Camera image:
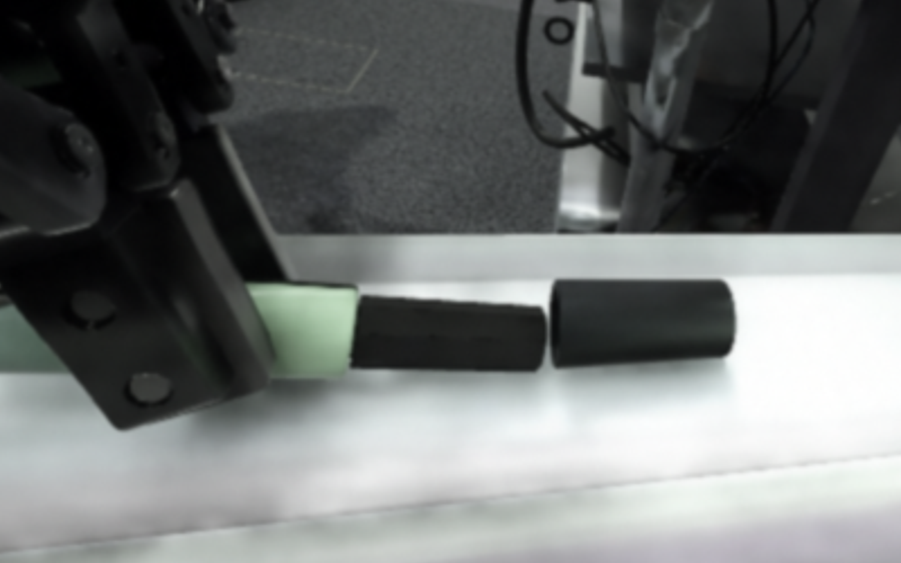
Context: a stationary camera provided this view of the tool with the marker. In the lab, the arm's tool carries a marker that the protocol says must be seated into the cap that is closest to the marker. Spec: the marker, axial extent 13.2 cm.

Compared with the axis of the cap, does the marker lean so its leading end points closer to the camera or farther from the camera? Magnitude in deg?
farther, 10°
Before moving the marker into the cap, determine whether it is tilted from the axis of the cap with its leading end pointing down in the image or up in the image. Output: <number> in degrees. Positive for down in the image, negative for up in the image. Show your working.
Leading end at (537, 338)
30 mm back along its center line: (388, 332)
If it were straight, that would be at (387, 344)
The difference has a component of 12.3 px up in the image
At about 5.19 px/mm, that's 12.3 / 5.19 = 2.4 mm
Its back end leans asin(2.4 / 30) = 5° that way, so its leading end points down in the image
So: 5
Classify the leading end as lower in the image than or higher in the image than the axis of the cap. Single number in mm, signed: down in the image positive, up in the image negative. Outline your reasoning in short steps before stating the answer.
Leading end at (537, 338), cap at (554, 323)
Gap along the axis ≈ 3.3 mm
Pushed straight in, it lands at (553, 338)
Its miss has a component of 14.8 px down in the image
Scale that way ≈ 4.77 px/mm
Offset = 14.8 / 4.77 = 3.1 mm
So: 3.1
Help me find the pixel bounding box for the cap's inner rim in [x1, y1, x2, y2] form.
[549, 287, 558, 359]
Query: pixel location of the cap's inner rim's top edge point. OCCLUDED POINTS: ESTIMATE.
(554, 287)
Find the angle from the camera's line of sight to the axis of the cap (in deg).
83°
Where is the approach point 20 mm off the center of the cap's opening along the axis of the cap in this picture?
(456, 326)
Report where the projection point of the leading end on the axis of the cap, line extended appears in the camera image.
(538, 324)
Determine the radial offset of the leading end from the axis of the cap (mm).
3.4 mm
